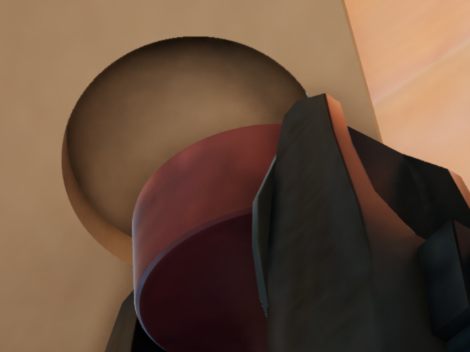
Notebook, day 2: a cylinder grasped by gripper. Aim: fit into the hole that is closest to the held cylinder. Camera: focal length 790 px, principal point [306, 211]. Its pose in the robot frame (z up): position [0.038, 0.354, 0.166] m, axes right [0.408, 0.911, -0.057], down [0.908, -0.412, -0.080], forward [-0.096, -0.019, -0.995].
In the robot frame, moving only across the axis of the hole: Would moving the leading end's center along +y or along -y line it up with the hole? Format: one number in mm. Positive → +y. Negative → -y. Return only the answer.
-6
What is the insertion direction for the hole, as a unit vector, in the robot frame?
[-0.56, 0.00, -0.83]
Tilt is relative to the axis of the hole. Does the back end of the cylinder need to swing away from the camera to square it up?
No
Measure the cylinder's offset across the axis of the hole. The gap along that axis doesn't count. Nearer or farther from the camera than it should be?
farther
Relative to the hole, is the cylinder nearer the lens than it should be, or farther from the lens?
Farther
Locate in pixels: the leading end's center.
[262, 216]
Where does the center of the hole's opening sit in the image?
[197, 166]
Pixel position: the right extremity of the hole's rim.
[324, 138]
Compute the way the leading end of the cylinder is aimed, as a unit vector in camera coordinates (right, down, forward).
[-0.17, -0.74, 0.66]
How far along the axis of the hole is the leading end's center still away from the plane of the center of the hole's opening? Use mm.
8 mm
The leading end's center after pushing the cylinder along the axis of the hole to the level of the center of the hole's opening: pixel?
[256, 195]
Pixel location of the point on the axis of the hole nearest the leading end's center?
[201, 186]
